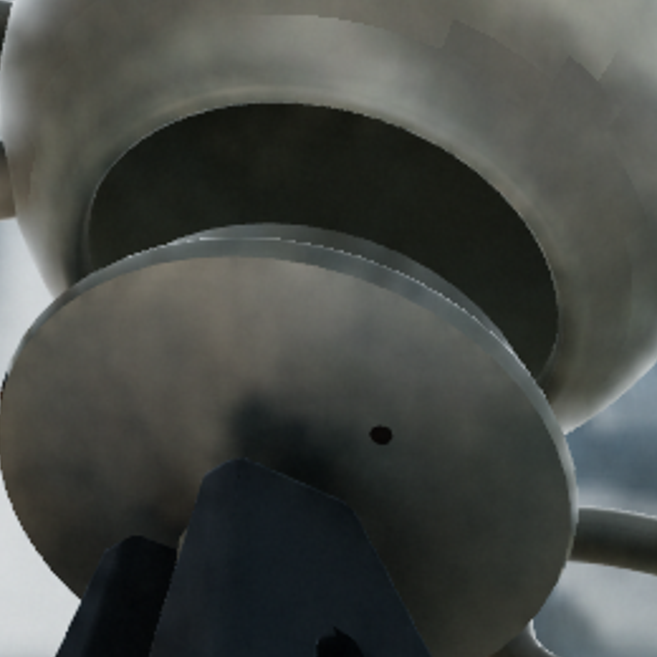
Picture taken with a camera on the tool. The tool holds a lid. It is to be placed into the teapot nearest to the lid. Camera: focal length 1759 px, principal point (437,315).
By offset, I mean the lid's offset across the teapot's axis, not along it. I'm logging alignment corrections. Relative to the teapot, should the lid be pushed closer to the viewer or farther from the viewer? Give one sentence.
It should be pushed closer to the viewer.
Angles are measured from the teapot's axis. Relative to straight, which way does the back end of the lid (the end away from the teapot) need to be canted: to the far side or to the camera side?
Far side
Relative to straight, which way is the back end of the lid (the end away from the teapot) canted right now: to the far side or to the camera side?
Camera side
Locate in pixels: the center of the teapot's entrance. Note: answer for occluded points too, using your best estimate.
(316,300)
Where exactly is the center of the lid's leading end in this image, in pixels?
(305,417)
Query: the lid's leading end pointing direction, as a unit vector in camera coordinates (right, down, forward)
[0.15, -0.59, 0.79]
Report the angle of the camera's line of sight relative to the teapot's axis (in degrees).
44.2
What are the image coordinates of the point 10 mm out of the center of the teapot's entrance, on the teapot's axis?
(293,373)
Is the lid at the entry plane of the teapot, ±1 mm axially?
No
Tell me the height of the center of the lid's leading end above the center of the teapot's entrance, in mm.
11.4
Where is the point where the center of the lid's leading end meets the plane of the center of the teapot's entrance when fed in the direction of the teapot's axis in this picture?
(330,333)
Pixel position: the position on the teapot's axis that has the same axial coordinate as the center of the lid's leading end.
(290,384)
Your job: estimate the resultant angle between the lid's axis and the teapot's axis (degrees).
6.2
